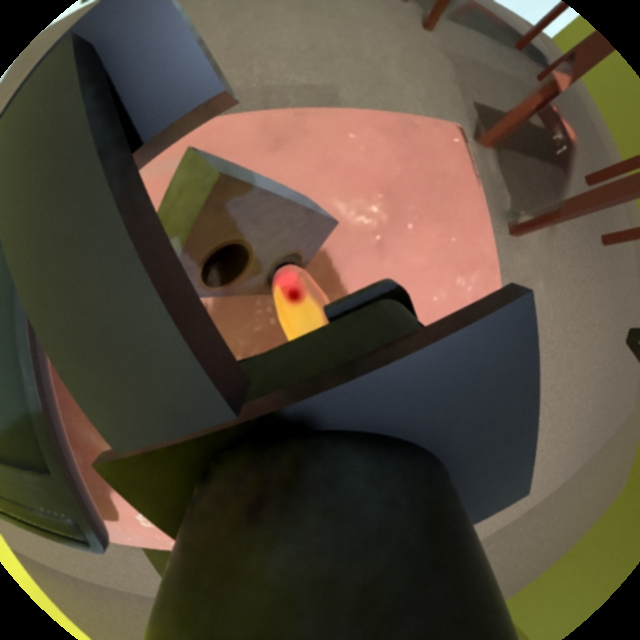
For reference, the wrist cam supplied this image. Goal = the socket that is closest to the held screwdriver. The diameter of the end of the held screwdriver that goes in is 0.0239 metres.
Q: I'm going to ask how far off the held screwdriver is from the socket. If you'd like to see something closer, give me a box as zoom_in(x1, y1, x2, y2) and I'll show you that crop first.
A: zoom_in(250, 200, 380, 330)
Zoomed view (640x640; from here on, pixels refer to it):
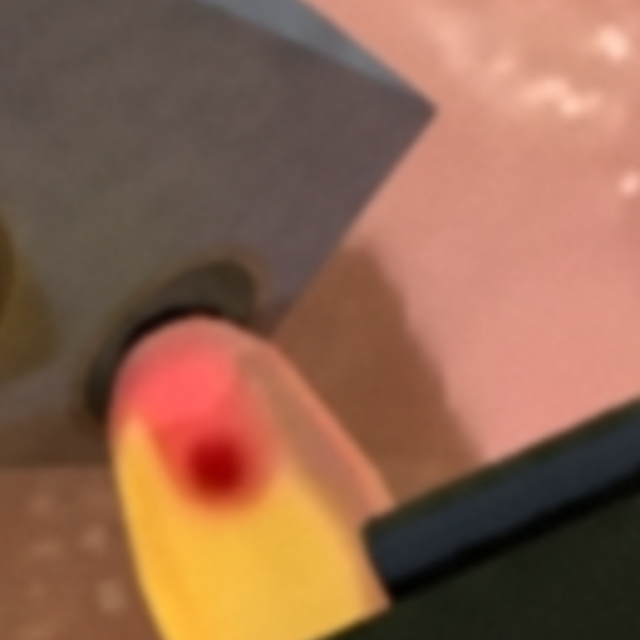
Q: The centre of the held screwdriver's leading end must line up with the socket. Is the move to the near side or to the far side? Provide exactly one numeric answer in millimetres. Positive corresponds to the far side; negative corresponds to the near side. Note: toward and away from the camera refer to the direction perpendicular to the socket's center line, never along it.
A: +4
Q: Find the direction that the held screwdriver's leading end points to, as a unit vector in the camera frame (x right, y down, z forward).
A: [-0.43, -0.88, 0.18]
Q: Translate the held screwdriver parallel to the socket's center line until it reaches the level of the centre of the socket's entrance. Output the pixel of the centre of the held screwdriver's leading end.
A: (161, 331)
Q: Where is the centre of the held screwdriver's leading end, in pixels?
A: (167, 337)
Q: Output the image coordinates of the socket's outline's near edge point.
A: (133, 306)
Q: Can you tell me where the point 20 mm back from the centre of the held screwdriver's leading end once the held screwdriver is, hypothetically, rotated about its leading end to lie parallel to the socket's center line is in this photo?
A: (280, 456)
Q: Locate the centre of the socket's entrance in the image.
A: (172, 347)
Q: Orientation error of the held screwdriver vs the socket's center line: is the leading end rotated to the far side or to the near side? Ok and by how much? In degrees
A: 5 degrees to the near side
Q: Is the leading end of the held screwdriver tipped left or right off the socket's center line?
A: right
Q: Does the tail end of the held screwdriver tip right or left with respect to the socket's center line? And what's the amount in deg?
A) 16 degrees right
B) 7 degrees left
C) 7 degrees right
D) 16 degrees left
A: D
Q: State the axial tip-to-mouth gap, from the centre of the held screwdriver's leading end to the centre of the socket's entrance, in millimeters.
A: 1
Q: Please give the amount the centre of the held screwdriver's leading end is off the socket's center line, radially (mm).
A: 4
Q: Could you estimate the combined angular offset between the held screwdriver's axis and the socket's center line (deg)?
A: 17
